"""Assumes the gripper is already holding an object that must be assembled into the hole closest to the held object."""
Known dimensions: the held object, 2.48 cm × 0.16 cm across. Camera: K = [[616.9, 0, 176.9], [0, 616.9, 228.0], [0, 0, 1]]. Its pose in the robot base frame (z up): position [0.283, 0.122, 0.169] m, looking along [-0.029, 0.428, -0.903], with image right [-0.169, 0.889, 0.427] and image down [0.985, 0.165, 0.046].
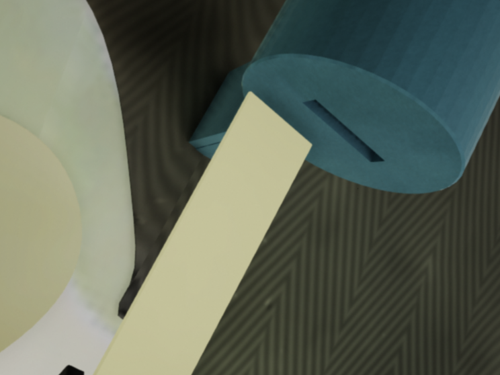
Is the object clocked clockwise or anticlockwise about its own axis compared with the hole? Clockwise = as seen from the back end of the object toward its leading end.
clockwise

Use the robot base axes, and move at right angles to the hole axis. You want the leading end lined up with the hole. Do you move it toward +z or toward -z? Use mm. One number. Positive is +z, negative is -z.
2.2

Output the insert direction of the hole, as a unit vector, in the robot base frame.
[-0.93, 0.37, 0.00]

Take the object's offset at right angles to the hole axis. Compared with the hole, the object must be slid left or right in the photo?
Right

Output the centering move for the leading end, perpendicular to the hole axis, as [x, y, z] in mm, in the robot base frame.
[6.6, 16.6, 2.2]

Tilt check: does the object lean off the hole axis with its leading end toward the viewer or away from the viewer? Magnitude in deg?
3 degrees toward

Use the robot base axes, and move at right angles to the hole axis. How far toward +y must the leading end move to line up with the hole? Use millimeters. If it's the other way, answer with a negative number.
16.6

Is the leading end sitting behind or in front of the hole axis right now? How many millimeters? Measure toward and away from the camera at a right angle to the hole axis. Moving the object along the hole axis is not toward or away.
7.0 mm in front

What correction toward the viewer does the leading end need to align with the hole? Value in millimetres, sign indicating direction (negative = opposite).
-7.0
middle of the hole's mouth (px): (344, 132)
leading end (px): (281, 118)
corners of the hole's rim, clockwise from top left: (302, 102), (315, 99), (385, 161), (370, 162)
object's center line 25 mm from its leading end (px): (237, 200)
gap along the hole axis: 7.8 mm
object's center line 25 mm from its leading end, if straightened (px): (237, 198)
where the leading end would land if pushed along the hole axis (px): (294, 94)
